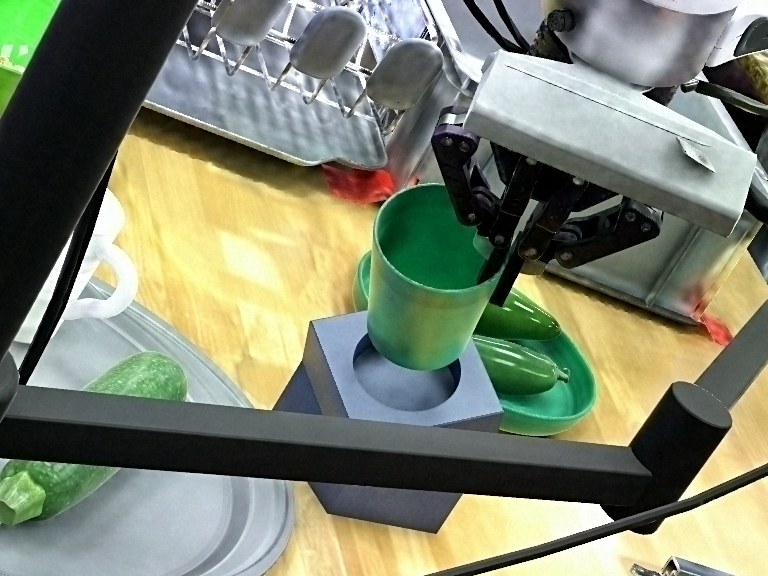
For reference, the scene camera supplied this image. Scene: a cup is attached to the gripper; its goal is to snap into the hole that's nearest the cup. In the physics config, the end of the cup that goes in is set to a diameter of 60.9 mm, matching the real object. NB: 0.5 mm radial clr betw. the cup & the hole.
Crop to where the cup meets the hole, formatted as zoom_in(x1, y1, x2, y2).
zoom_in(200, 200, 520, 520)
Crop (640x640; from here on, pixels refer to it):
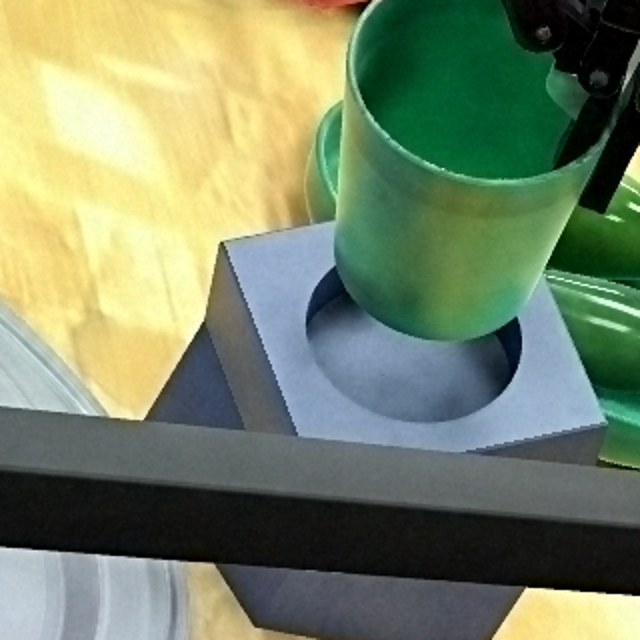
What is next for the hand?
Shift the cup 5 mm towards the camera. Then push it straight in.
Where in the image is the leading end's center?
(434, 260)
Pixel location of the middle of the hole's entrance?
(414, 332)
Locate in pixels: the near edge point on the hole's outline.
(391, 418)
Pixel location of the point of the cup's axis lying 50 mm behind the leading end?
(463, 151)
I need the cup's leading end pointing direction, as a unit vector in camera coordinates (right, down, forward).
[-0.15, 0.60, 0.78]
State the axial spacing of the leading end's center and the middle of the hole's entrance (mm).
28 mm
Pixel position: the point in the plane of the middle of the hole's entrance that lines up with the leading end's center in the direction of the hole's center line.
(419, 318)
